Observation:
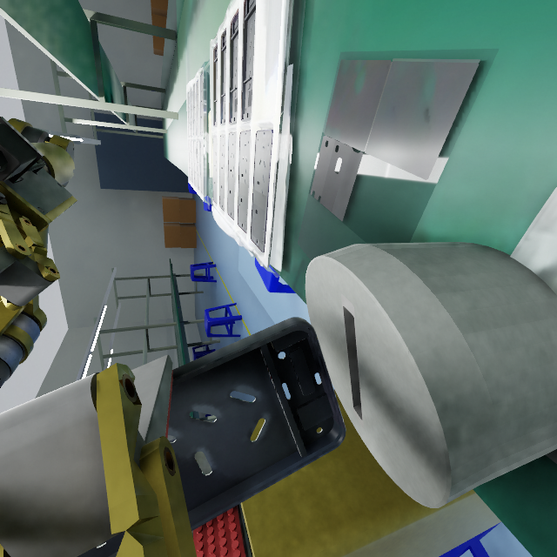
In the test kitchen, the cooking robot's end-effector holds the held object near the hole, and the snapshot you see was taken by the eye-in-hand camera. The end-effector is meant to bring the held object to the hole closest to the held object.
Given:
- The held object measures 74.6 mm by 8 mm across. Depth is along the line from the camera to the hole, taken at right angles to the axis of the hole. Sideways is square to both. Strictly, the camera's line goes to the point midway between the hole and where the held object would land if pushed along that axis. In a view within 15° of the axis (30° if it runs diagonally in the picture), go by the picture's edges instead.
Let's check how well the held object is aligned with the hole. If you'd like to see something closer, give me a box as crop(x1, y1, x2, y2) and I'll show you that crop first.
crop(130, 190, 450, 510)
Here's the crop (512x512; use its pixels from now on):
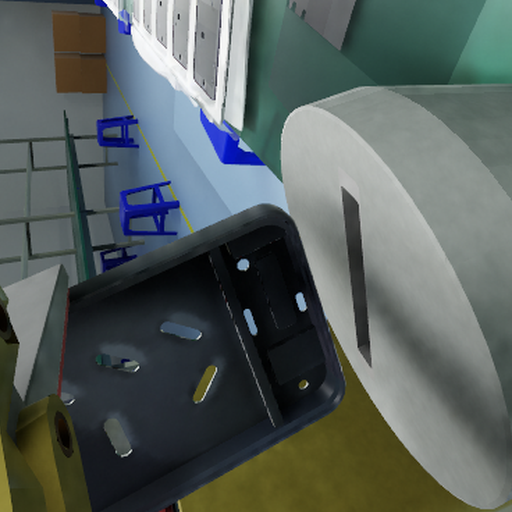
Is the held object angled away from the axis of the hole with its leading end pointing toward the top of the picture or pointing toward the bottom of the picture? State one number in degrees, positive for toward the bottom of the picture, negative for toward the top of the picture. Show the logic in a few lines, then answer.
Leading end at [318, 301]
50 mm back along its center line: [168, 378]
If it were straight, that would be at [164, 367]
The difference has a component of 11.8 px toward the bottom of the picture
At about 3.71 px/mm, that's 11.8 / 3.71 = 3.2 mm
Its tail end leans asin(3.2 / 50) = 4° that way, so its leading end points toward the top of the picture
=> -4
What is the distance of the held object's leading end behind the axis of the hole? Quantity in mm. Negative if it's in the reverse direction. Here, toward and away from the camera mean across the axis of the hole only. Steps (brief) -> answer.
Leading end at [318, 301], hole at [358, 286]
Gap along the axis ≈ 14.4 mm
Pushed straight in, it lands at [358, 284]
Its miss has a component of 1.7 px toward the viewer
Scale that way ≈ 0.94 px/mm
Offset = 1.7 / 0.94 = 1.8 mm
=> -1.8
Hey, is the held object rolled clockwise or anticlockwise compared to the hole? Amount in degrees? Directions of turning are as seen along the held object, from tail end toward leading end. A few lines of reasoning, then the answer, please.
Across its leading end, its midline runs from [288, 208] to [344, 384]
Matched to the hole, that would run from [302, 222] to [330, 365]
So it's rolled about 15° anticlockwise
=> anticlockwise, 15°
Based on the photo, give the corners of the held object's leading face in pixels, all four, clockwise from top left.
[283, 204], [294, 213], [350, 392], [338, 376]
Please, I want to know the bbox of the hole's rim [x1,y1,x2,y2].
[340, 184, 372, 370]
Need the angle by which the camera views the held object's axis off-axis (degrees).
77°
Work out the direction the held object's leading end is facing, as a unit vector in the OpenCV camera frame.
[0.90, -0.37, 0.22]
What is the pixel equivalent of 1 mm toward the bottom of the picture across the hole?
3.3
